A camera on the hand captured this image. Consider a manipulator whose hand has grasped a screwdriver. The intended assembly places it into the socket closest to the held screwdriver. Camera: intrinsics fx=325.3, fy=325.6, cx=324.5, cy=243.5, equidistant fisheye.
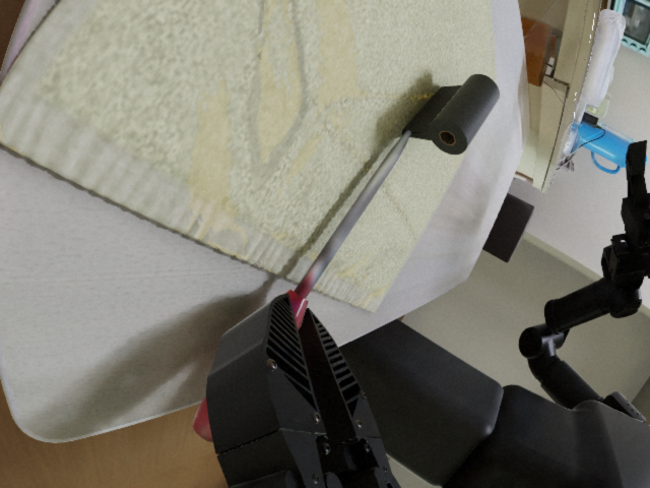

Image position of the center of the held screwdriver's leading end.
(409, 131)
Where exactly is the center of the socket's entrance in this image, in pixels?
(447, 137)
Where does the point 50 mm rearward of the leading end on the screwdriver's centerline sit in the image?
(357, 207)
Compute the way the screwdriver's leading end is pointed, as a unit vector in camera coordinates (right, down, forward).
[0.56, -0.81, 0.17]
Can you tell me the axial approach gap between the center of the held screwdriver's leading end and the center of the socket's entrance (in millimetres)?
2.4 mm
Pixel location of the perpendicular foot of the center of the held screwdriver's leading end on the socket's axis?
(445, 140)
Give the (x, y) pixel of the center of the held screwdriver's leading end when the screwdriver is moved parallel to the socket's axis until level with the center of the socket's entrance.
(411, 129)
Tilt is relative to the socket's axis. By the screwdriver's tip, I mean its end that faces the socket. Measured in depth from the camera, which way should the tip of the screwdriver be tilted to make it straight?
Away from the camera
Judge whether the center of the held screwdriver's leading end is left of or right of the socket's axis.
left
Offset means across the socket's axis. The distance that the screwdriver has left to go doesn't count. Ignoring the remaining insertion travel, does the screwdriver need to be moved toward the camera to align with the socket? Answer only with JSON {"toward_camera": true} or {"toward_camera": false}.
{"toward_camera": true}
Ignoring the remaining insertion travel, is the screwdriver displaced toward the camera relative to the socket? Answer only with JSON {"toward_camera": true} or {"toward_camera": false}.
{"toward_camera": false}
